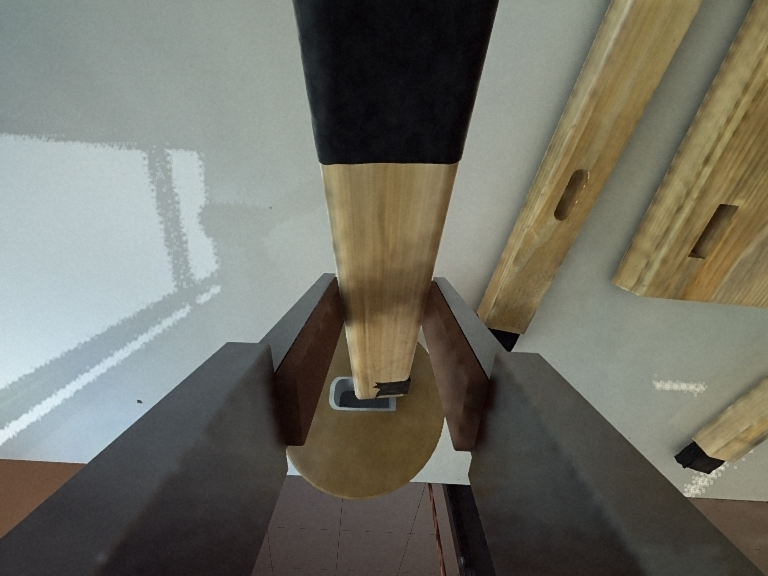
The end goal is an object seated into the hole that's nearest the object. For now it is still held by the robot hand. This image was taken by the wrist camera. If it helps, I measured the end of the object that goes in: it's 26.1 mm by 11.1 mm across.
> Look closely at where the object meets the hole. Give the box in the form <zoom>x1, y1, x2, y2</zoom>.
<zoom>290, 280, 470, 460</zoom>
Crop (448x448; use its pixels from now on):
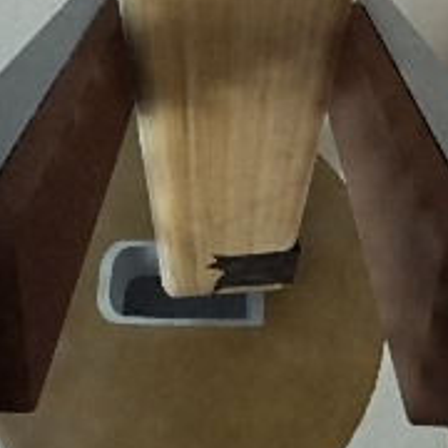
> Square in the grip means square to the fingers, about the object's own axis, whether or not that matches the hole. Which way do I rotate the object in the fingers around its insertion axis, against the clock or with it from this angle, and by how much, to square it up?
With the clock, 6°
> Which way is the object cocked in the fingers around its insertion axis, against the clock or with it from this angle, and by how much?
Against the clock, 6°
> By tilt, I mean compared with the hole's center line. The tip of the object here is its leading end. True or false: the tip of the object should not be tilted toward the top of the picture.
False
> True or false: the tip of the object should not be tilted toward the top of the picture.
False
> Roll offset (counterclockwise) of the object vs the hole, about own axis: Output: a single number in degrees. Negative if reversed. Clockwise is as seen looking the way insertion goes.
5
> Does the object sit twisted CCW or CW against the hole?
It sits twisted 5° CCW.
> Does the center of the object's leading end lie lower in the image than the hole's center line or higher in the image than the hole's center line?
higher
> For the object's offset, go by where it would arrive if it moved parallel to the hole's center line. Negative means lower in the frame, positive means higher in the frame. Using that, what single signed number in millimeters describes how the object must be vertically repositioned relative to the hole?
-1.4 mm
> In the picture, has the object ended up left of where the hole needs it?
No
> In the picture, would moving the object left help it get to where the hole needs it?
Yes
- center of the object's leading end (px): (224, 270)
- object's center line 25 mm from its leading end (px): (226, 216)
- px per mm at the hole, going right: 4.8
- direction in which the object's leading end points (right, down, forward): [-0.03, 0.68, 0.73]
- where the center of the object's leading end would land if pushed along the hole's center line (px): (224, 273)
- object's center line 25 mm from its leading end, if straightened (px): (227, 231)
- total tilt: 6 deg
